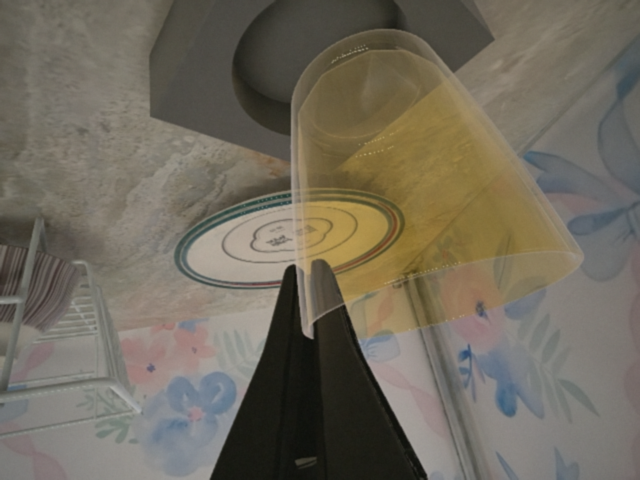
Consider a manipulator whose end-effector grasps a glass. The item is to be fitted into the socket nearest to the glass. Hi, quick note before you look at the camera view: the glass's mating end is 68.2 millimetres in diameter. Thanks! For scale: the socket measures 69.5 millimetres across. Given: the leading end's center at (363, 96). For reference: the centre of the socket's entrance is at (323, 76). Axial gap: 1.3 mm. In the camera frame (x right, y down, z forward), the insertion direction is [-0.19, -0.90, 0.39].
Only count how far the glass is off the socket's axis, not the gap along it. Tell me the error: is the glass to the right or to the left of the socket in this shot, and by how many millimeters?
To the right, 12.7 millimeters

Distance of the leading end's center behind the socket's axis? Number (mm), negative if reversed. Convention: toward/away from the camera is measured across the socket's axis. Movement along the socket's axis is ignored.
16.2

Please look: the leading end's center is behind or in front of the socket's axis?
behind

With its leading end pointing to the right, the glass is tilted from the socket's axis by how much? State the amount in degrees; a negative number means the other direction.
-1

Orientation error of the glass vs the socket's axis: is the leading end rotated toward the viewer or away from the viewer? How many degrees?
1 deg away

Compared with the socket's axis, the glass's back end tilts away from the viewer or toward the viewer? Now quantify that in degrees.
1 deg toward

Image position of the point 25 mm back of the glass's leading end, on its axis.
(379, 143)

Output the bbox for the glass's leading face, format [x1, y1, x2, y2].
[291, 26, 436, 145]

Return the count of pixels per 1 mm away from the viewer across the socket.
2.0

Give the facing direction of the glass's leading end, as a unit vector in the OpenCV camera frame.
[-0.20, -0.89, 0.41]

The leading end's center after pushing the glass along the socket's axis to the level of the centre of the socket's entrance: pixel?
(362, 94)

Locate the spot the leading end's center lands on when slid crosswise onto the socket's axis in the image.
(324, 79)

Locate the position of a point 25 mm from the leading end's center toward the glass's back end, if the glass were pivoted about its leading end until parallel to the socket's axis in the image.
(378, 144)
